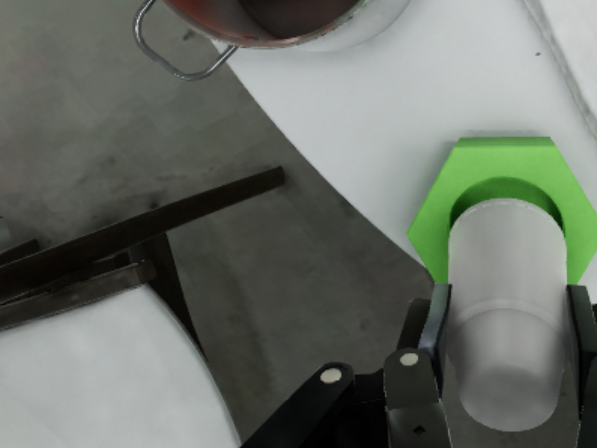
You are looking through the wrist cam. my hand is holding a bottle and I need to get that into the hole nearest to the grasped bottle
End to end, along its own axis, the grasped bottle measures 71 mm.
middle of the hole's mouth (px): (506, 233)
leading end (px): (507, 248)
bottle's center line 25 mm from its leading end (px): (507, 288)
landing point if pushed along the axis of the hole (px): (507, 242)
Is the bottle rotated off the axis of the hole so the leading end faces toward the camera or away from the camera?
toward
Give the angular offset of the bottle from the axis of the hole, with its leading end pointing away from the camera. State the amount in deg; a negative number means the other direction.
-15
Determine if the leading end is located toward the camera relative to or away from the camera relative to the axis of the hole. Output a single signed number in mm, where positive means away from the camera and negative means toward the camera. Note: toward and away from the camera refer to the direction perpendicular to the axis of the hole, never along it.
3.7
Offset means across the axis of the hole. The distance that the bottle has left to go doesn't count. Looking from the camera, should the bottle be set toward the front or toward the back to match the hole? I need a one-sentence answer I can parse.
It should be set toward the front.
